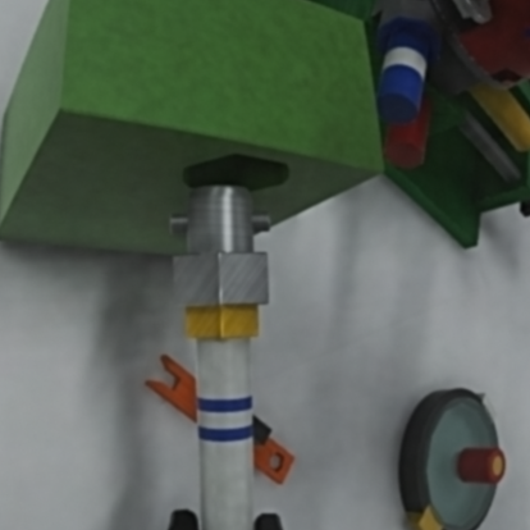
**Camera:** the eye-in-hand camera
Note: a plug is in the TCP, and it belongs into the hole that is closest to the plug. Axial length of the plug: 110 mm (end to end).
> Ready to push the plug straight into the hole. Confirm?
Not yet. Swing the plug's rear end 10 degrees toward the viewer, pivoting on its leading end. Shift the plug 4 mm to the right and 2 mm toward the viewer. Then slide it straight in.
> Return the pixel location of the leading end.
[219, 190]
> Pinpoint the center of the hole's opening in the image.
[235, 175]
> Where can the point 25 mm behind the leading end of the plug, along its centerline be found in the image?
[221, 292]
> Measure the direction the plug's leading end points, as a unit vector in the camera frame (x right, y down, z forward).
[-0.03, -1.00, -0.02]
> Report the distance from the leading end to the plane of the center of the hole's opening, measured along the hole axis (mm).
3 mm
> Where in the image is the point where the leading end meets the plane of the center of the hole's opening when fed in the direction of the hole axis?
[218, 178]
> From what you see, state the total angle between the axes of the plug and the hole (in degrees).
10 degrees
